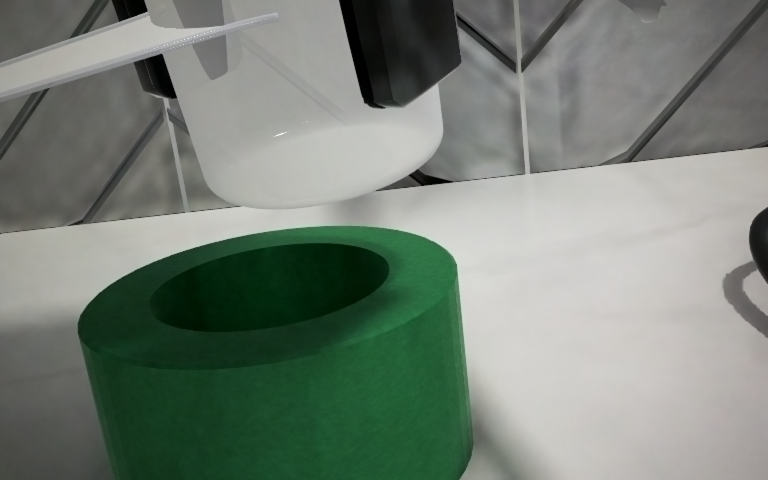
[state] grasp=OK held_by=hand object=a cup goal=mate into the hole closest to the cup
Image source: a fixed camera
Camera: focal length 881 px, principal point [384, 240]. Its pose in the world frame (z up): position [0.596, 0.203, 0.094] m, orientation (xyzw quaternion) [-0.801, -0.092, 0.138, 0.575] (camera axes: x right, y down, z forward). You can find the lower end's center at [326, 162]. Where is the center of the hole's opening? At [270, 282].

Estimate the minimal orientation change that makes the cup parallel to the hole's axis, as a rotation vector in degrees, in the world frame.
[-9, 1, 0]

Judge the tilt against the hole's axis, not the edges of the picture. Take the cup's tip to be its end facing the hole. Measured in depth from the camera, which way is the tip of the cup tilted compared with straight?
Away from the camera

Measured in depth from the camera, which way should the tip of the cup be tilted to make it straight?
Toward the camera

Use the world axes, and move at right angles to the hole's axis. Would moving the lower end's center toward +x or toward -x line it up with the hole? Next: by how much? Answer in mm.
-x, 14.6 mm

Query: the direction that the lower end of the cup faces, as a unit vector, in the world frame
[0.02, 0.16, -0.99]

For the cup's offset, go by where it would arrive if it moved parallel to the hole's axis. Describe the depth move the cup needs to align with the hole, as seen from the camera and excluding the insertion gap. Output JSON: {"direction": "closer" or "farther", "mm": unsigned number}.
{"direction": "farther", "mm": 4.8}

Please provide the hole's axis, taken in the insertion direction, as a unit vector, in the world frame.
[0.00, 0.00, -1.00]

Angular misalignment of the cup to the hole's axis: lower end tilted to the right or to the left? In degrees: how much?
Right, 5°

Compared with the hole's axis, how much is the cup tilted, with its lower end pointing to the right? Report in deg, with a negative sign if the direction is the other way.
5
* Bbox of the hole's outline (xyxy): [148, 243, 389, 331]
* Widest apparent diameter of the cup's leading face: 235 px
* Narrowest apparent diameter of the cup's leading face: 81 px
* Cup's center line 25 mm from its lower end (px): [296, 28]
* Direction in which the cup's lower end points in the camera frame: [0.18, 0.88, 0.43]

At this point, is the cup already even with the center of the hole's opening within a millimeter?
No
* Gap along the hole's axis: 22.9 mm
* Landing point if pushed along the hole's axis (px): [343, 279]
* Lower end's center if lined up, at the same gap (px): [251, 168]
